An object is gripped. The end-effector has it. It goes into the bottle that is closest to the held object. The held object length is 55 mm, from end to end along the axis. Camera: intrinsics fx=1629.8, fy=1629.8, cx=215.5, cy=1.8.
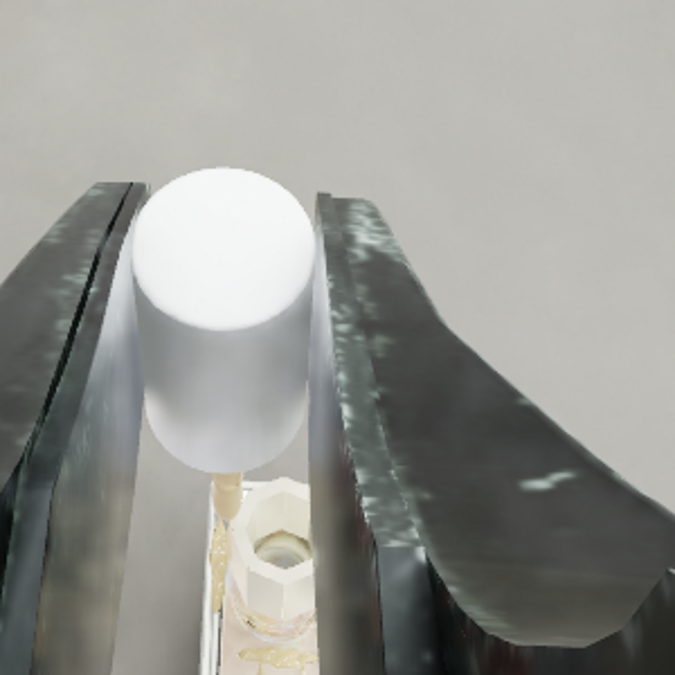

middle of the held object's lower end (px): (227, 509)
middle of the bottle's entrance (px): (284, 530)
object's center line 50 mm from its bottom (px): (222, 274)
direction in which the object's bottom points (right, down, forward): [0.01, 0.63, 0.78]
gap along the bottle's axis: 1 mm
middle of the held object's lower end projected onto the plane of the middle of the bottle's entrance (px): (227, 512)
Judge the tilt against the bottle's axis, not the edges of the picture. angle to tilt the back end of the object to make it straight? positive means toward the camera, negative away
+6°
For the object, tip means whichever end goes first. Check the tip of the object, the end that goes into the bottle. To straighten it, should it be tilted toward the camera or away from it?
Away from it
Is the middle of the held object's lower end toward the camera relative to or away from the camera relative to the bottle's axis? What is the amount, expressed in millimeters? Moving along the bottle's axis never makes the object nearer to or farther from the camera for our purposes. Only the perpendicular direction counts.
away, 2 mm
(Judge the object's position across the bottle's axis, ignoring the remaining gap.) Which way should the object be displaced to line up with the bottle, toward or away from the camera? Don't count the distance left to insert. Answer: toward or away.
toward
